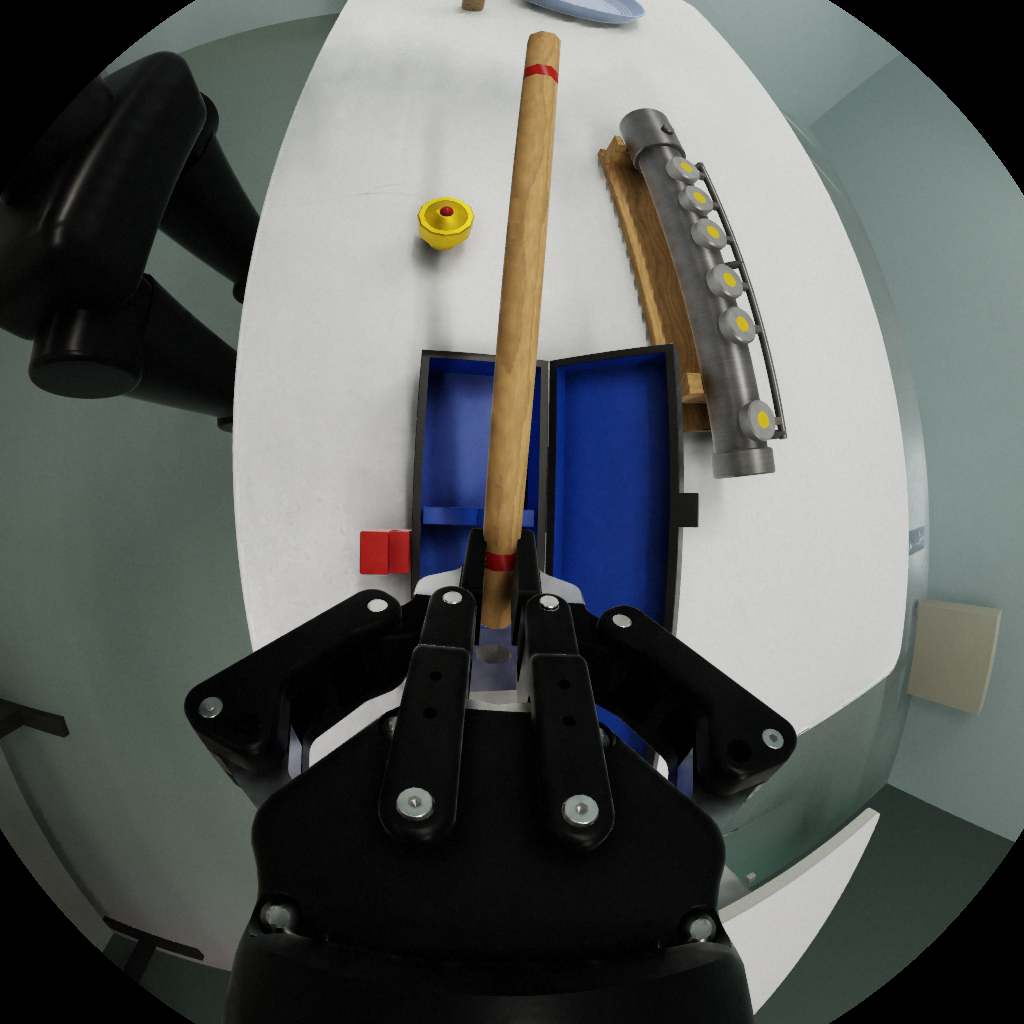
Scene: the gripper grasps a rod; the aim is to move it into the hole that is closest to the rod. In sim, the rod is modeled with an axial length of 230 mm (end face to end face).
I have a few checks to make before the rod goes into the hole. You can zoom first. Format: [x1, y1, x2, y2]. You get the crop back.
[380, 510, 590, 720]
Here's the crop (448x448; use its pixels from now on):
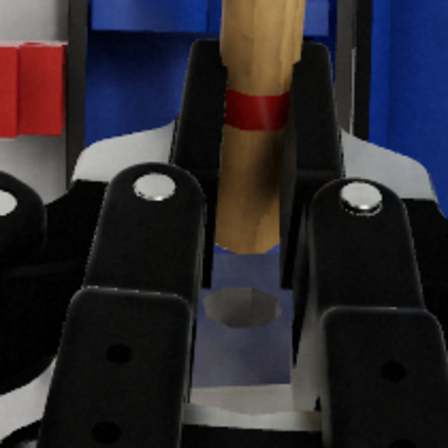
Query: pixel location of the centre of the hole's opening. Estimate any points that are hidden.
(242, 306)
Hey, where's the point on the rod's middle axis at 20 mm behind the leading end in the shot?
(253, 132)
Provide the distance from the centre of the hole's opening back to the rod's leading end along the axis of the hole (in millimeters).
11
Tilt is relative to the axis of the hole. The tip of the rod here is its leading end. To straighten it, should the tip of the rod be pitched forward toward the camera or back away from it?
The tip should be pitched forward toward the camera.
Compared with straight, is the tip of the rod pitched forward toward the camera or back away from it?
The tip is pitched back away from the camera.
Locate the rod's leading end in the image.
(245, 237)
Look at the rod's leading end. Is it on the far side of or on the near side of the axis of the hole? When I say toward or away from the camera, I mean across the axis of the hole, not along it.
far side
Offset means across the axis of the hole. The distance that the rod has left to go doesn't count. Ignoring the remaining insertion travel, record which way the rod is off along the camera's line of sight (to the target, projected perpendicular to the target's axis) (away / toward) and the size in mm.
Away, 4 mm
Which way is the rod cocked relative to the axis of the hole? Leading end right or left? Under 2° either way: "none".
none
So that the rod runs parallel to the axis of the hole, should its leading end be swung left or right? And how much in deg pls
0.6° right
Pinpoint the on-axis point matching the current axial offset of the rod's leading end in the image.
(245, 249)
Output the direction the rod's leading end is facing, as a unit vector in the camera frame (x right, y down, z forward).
[-0.08, 0.96, 0.28]
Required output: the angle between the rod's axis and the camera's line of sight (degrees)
58.5
